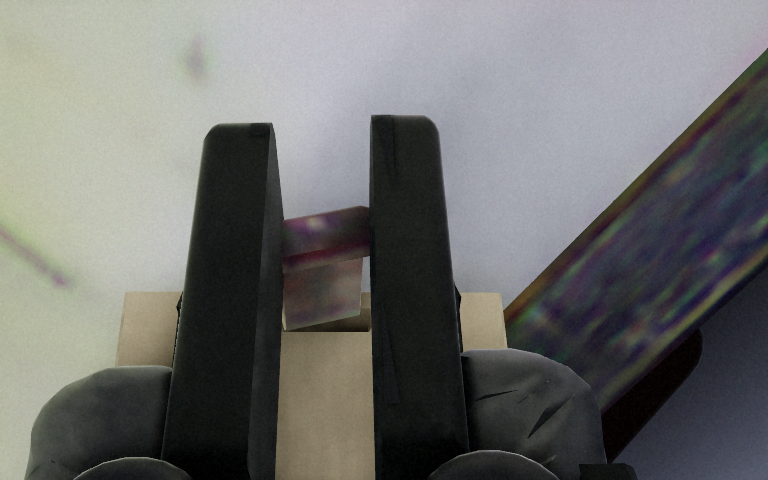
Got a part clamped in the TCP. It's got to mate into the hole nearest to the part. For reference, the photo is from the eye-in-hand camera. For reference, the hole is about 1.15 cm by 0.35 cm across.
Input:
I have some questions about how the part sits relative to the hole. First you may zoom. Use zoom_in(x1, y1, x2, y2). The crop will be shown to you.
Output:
zoom_in(230, 190, 400, 360)
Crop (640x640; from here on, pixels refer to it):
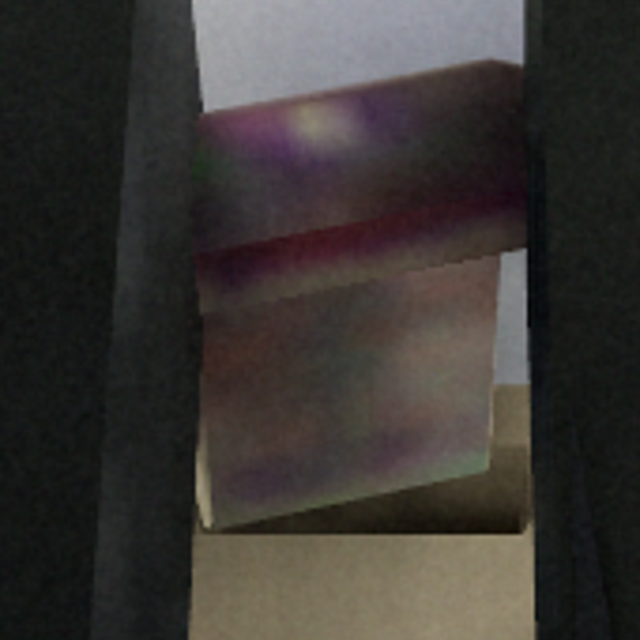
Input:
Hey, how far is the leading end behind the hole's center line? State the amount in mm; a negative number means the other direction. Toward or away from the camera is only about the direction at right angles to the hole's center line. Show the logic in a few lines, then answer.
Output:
Leading end at (344, 480), hole at (363, 489)
Gap along the axis ≈ 1.0 mm
Pushed straight in, it lands at (343, 494)
Its miss has a component of 4.6 px toward the viewer
Scale that way ≈ 25.64 px/mm
Offset = 4.6 / 25.64 = 0.2 mm
=> -0.2
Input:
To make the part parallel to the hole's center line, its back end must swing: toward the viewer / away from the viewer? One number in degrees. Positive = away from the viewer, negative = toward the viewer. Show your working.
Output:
Leading end at (344, 480)
20 mm back along its center line: (340, 134)
If it were straight, that would be at (348, 157)
The difference has a component of 23.1 px away from the viewer
At about 28.16 px/mm, that's 23.1 / 28.16 = 0.8 mm
Its back end leans asin(0.8 / 20) = 2° that way, so its leading end points toward the viewer
=> -2
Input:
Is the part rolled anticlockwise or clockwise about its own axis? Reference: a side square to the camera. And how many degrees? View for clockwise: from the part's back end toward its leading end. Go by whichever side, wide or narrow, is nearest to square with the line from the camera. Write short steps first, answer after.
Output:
Across its leading end, its midline runs from (200, 511) to (485, 450)
Square to the camera, that would run from (197, 483) to (489, 478)
So it's rolled about 13° anticlockwise
=> anticlockwise, 13°
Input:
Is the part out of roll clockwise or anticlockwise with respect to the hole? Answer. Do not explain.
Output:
anticlockwise
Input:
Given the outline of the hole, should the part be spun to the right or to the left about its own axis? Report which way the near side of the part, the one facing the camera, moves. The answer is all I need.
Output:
left
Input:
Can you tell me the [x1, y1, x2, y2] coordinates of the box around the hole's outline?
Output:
[195, 445, 531, 535]
